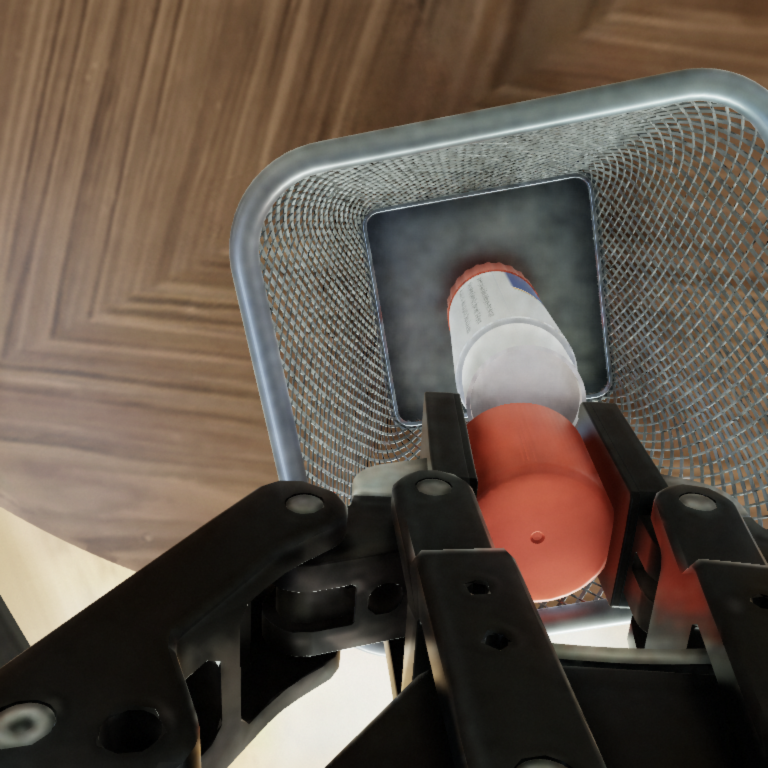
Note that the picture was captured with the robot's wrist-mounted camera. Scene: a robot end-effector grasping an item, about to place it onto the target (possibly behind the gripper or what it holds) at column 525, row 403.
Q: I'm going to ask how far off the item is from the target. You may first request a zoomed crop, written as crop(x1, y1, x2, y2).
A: crop(400, 260, 740, 600)
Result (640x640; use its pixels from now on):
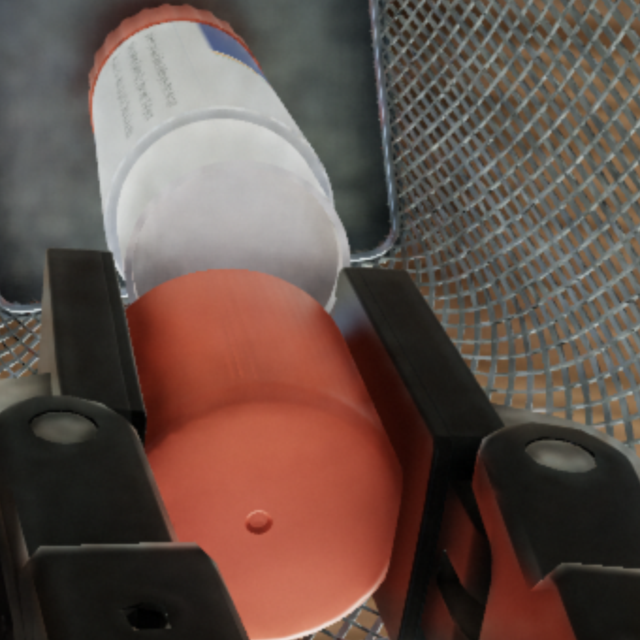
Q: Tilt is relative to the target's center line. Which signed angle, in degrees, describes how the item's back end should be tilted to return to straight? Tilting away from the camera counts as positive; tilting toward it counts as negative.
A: -6°
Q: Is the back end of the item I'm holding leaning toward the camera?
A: No.
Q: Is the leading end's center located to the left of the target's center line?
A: Yes
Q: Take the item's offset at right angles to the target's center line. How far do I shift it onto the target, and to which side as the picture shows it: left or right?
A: 5.2 mm to the right
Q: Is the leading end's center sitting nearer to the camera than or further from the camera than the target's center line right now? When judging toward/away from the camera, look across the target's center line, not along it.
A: Further
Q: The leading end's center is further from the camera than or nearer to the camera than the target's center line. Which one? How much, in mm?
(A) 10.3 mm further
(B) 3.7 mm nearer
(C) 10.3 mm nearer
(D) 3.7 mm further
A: A
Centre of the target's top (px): (236,269)
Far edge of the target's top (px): (268,370)
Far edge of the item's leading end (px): (255,496)
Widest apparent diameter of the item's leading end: 264 px
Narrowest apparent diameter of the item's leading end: 232 px
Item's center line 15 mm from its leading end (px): (241,461)
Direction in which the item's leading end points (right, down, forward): [0.01, -0.37, 0.93]
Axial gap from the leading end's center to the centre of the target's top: 4.1 mm
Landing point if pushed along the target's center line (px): (216,373)
